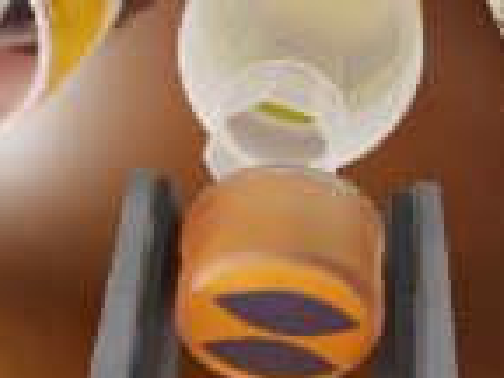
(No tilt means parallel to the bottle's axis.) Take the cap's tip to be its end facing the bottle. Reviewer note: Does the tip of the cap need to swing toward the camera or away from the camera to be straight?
The tip needs to swing 5.1° away from the camera.
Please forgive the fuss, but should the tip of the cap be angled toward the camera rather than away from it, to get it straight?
No
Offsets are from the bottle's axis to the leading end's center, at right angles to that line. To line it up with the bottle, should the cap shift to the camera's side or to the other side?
the other side
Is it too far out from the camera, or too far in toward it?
Too far in toward the camera, 2.7 mm.
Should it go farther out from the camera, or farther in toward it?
Farther out from the camera, 2.7 mm.
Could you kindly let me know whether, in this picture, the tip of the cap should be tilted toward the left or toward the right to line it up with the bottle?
The tip should be tilted toward the right.
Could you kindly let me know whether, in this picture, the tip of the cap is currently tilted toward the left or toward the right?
The tip is tilted toward the left.
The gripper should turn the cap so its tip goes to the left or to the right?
So the tip goes to the right.
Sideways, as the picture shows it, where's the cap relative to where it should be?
Too far right
